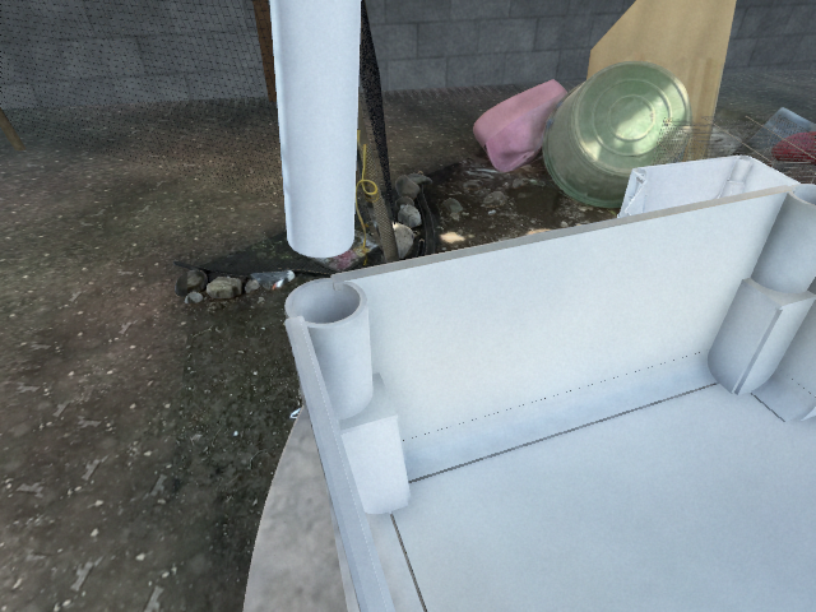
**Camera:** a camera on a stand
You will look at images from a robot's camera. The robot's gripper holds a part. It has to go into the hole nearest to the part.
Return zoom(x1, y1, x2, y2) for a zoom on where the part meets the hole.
zoom(90, 0, 540, 450)
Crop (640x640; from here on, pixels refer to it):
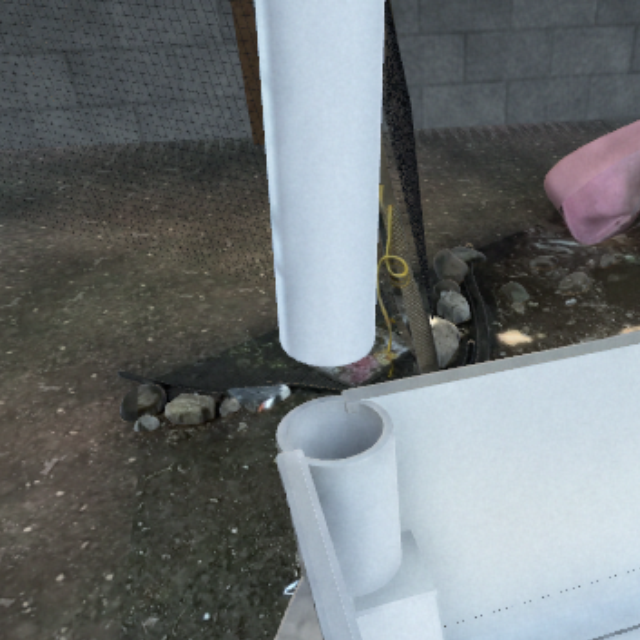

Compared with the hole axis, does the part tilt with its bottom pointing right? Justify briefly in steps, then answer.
Bottom at (327, 340)
30 mm back along its center line: (323, 142)
If it were straight, that would be at (302, 137)
The difference has a component of 19.8 px right
At about 7.96 px/mm, that's 19.8 / 7.96 = 2.5 mm
Its top leans asin(2.5 / 30) = 5° that way, so its bottom points left
Answer: No

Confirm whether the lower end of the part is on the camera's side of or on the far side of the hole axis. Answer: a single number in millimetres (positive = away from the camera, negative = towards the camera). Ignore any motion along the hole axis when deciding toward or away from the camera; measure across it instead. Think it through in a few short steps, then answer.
Bottom at (327, 340), hole at (335, 428)
Gap along the axis ≈ 12.1 mm
Pushed straight in, it lands at (335, 403)
Its miss has a component of 24.2 px away from the camera
Scale that way ≈ 3.71 px/mm
Offset = 24.2 / 3.71 = 6.5 mm
Answer: 6.5

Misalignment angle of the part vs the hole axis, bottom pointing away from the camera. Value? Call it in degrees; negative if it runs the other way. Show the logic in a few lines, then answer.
If it were straight, the part would be seen about 59° from end-on
It's seen about 56° from end-on
Its top leans 59 - 56 = 3° towards the camera, so its bottom points away from the camera
Answer: 3
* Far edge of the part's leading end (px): (324, 314)
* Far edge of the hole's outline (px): (331, 400)
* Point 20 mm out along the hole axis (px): (320, 315)
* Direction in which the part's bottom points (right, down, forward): [-0.10, 0.75, 0.66]
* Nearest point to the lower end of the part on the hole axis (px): (326, 363)
